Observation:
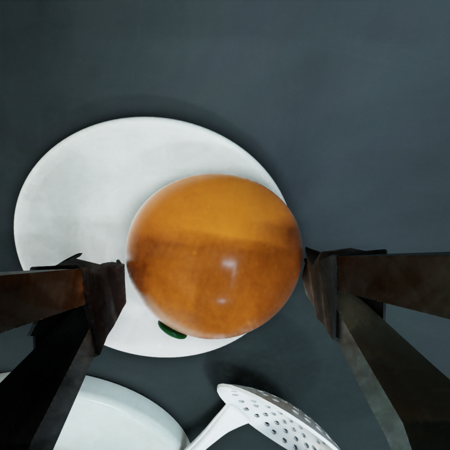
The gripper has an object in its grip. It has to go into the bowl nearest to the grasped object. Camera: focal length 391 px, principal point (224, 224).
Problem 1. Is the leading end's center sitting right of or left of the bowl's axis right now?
right

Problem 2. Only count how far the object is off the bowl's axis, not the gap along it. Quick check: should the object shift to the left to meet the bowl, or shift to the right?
It should shift to the left.

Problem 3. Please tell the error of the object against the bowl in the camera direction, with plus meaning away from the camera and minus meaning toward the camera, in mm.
-9.8 mm

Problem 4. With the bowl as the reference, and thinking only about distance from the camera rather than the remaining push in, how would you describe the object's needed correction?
Further from the camera
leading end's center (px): (214, 253)
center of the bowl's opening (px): (156, 255)
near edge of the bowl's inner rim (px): (169, 132)
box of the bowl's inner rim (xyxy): [26, 133, 282, 346]
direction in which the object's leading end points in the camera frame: [-0.03, -0.48, 0.88]
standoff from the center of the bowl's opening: 8.6 mm
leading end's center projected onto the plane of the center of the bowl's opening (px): (215, 240)
